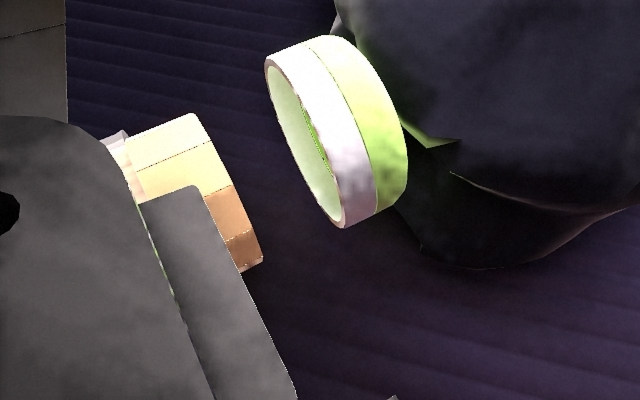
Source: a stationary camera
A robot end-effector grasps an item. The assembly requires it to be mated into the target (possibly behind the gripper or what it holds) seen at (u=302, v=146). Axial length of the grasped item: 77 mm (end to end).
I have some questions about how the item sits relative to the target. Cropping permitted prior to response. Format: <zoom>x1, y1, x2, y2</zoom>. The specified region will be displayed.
<zoom>110, 0, 400, 290</zoom>
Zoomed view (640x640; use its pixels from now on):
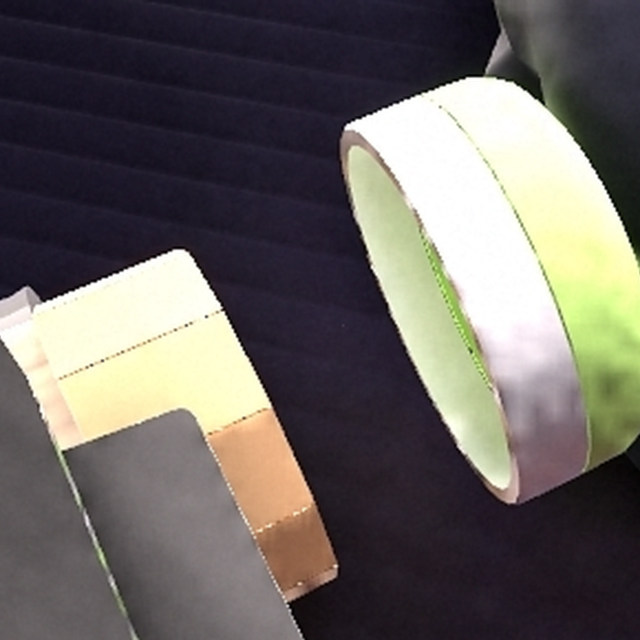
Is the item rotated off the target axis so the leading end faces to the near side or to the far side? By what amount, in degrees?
Far side, 5.0°
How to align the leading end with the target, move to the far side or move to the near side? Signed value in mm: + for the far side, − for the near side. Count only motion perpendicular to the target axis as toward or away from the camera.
-1.1
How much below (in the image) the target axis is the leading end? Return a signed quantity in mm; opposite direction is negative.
1.8
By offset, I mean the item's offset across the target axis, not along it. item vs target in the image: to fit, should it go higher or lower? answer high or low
high
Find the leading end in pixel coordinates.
(258, 416)
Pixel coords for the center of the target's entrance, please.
(425, 323)
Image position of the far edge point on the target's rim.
(402, 335)
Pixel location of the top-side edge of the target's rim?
(348, 150)
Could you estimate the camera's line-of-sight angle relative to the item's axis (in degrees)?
85.9°
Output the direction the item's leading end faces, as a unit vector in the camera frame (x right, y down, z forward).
[0.87, -0.42, 0.24]
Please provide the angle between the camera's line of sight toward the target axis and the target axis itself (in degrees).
80.2°
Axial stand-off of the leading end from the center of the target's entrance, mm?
20.9 mm
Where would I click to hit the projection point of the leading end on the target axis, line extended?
(251, 401)
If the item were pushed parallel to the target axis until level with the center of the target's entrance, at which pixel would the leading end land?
(430, 338)
